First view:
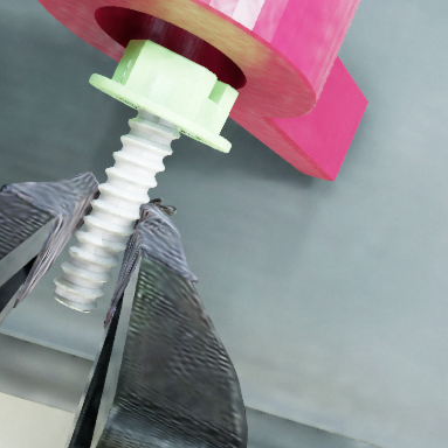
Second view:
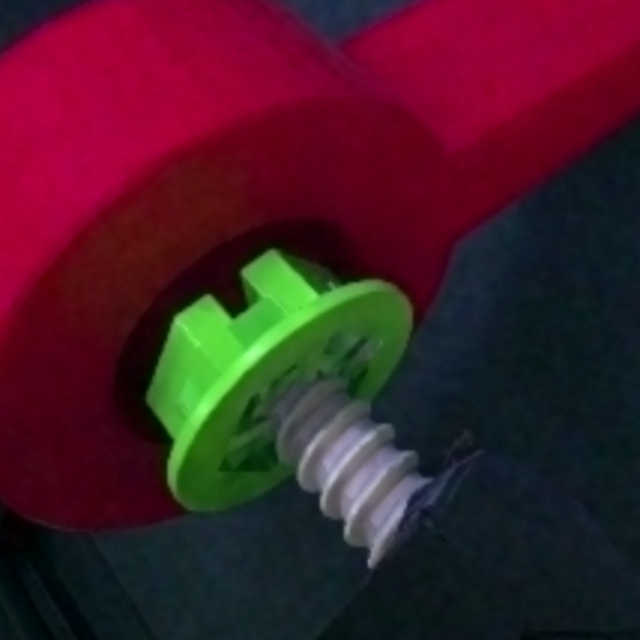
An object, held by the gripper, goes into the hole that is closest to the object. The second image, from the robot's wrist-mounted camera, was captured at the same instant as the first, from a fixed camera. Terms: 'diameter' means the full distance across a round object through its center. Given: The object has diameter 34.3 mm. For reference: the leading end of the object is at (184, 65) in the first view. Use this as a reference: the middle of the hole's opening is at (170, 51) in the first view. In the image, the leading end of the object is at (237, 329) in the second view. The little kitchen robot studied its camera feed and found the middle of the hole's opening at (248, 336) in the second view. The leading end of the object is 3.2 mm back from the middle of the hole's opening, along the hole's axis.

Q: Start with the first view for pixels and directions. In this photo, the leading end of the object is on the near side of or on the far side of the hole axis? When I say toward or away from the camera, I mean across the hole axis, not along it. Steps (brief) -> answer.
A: The first view: leading end at (184, 65), hole at (170, 51)
The second view: leading end at (237, 329), hole at (248, 336)
Let g be the gap along the axis, d the offset away from the first view's camera, and s the offset to the right in the first view
s ≈ 4.1 mm
In the first view it looks 1.4 mm out along the axis: 0.96 g + 0.26 d = 1.4
In the second view it looks -0.6 mm across the axis (right is positive): 0.6 d + 0.8 s = -0.6
Solving: g = 3.2 mm, d = -6.5 mm
Answer: Near side

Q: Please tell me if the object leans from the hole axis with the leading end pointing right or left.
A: Right

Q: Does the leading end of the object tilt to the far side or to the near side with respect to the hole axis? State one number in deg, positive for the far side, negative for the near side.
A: -8
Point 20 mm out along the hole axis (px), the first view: (136, 132)
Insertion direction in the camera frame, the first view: [0.39, -0.92, -0.04]
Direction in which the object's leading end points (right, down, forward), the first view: [0.44, -0.88, -0.16]
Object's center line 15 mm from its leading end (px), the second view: (314, 418)
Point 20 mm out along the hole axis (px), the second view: (337, 448)
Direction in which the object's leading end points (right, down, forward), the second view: [-0.64, -0.62, 0.46]
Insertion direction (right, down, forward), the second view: [-0.57, -0.58, 0.58]
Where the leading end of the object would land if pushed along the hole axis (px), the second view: (223, 312)
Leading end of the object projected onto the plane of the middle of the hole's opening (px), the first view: (190, 51)
